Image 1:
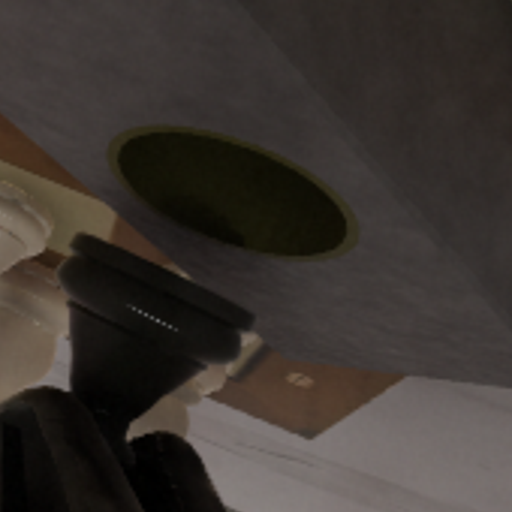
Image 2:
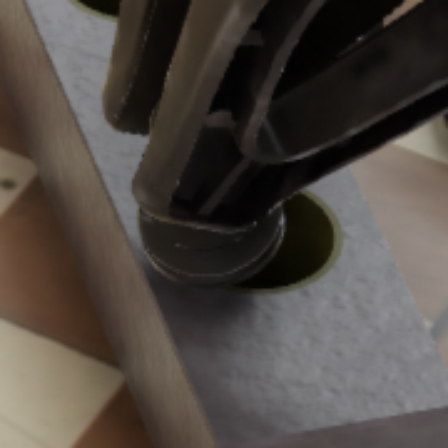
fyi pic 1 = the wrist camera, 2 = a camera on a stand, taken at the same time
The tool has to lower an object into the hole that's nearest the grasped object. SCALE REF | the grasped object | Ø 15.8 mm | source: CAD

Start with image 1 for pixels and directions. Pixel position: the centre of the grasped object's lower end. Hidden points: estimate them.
x=167, y=272
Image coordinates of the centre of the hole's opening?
x=229, y=197
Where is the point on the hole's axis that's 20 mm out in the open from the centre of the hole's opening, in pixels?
x=128, y=443
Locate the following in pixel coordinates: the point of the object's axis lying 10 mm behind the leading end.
x=110, y=386
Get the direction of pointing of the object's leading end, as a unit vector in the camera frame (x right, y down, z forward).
[0.43, -0.90, -0.09]
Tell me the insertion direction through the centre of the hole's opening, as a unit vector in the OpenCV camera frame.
[0.40, -0.89, 0.22]
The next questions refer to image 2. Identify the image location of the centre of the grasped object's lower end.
x=213, y=229
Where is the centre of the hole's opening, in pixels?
x=254, y=234
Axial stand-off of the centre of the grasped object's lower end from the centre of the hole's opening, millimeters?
4.9 mm
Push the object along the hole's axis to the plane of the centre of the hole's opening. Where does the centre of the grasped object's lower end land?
x=211, y=262
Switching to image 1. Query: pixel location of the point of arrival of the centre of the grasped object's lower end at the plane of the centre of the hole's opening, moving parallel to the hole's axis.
x=189, y=217
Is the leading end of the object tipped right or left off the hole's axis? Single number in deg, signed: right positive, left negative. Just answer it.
+4
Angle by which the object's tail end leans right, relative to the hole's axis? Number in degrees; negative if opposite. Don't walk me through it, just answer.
-4
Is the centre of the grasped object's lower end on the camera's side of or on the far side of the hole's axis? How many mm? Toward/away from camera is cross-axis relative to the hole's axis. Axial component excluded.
6.5 mm to the far side
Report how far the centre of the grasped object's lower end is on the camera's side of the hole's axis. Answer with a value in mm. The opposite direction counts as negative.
-6.5
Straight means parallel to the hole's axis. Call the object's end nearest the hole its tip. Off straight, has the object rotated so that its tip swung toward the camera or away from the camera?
Toward the camera
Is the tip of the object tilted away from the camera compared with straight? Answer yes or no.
no
